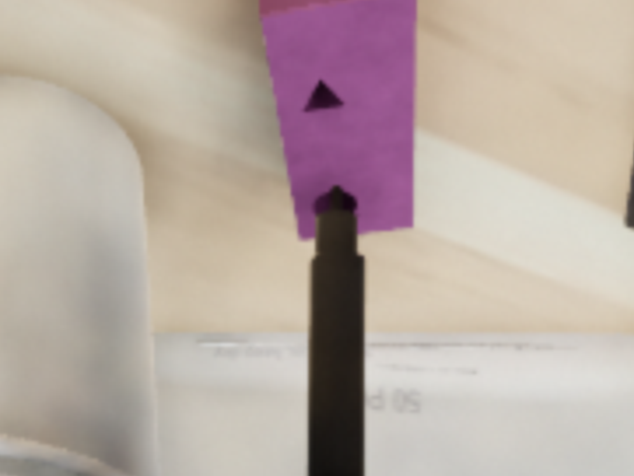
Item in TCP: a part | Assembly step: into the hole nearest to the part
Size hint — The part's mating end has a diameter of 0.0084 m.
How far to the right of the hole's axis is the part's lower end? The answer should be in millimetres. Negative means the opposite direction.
0.6

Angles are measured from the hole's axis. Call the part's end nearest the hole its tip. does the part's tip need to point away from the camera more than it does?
yes

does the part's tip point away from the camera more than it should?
no

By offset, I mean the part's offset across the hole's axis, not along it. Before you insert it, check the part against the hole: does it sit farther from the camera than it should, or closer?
Closer

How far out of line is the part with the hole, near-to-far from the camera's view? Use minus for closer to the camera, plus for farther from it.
-9.4 mm

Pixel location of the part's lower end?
(336, 185)

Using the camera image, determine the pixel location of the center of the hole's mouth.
(334, 205)

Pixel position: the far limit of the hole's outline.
(335, 220)

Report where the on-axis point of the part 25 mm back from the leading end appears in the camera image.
(335, 305)

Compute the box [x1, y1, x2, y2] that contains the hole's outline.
[312, 190, 357, 220]

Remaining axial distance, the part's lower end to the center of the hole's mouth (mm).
2.9 mm

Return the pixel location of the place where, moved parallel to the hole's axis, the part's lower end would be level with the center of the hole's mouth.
(335, 174)

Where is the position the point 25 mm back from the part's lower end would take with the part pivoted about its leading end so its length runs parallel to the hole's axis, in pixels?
(341, 288)
